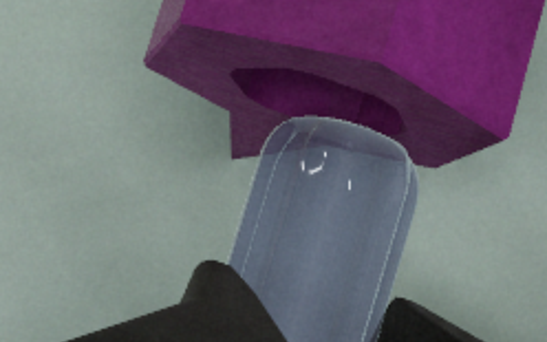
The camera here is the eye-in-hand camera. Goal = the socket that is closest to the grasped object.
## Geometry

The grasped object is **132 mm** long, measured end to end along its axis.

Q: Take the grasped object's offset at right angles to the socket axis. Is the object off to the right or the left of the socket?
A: It's off to the right.
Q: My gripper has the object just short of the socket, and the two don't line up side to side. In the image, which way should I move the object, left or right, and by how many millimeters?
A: Left, 5 mm
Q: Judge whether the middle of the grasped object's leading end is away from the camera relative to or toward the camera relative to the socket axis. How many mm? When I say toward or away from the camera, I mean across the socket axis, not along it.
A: away, 3 mm
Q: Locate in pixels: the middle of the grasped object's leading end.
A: [353, 129]
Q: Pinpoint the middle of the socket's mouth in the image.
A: [318, 102]
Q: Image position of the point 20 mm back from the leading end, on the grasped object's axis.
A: [303, 296]
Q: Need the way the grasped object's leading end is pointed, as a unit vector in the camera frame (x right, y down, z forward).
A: [0.28, -0.94, 0.18]
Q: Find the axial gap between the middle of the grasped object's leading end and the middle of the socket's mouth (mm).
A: 1 mm
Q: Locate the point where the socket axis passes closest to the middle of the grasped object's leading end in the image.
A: [316, 112]
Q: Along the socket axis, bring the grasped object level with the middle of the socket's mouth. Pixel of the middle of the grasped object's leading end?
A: [356, 120]
